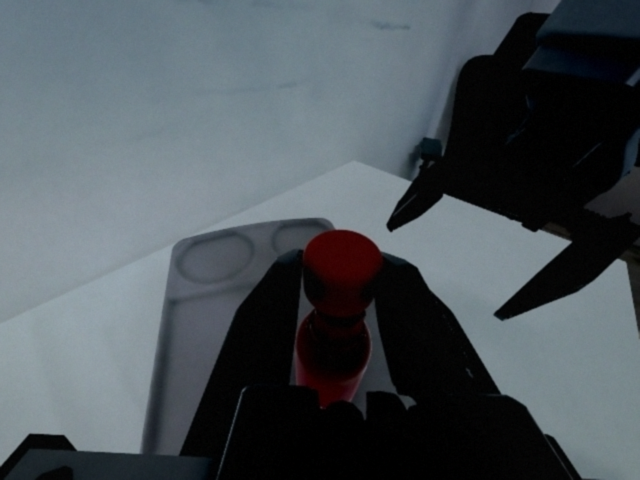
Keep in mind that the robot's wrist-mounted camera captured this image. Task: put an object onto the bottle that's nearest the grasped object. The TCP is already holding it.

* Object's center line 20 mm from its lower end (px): [343, 252]
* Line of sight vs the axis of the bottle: 35.2°
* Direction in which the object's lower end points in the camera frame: [-0.04, 0.75, 0.66]
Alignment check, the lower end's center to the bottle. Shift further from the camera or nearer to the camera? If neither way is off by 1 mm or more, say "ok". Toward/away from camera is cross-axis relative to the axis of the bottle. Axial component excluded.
Further
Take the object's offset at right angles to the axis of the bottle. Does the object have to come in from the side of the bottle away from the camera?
No
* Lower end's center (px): [338, 285]
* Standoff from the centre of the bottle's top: 16.0 mm
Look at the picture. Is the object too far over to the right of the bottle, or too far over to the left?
left
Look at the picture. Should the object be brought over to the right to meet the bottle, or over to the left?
right
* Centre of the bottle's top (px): [340, 304]
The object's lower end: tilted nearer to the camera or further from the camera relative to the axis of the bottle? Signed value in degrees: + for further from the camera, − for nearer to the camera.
1.1
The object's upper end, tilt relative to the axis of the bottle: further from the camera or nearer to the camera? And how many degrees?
Nearer, 1.1°
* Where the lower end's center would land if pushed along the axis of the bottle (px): [335, 306]
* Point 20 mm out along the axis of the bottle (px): [346, 276]
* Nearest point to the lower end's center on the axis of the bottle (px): [344, 282]
